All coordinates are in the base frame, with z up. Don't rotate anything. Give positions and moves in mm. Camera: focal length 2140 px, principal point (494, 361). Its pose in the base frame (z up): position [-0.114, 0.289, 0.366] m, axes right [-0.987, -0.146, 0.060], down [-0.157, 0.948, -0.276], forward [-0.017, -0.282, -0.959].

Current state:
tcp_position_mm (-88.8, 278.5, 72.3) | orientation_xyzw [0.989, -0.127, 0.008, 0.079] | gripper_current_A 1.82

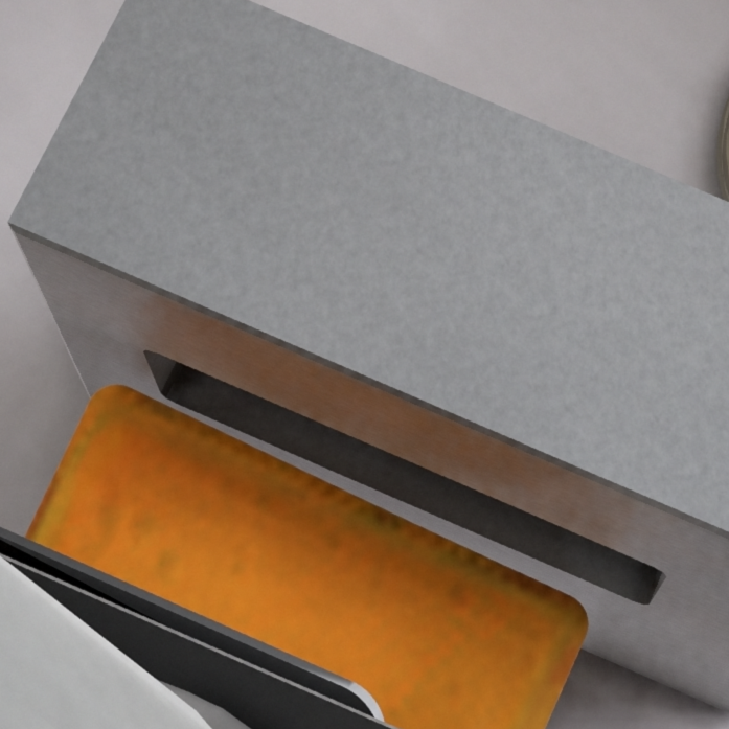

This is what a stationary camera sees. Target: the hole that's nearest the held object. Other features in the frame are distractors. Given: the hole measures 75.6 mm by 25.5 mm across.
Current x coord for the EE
-88.8
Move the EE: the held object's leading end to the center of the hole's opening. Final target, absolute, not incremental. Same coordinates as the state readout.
(-95.3, 275.0, 71.6)
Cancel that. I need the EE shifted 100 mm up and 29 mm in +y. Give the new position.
(-88.8, 307.5, 172.3)
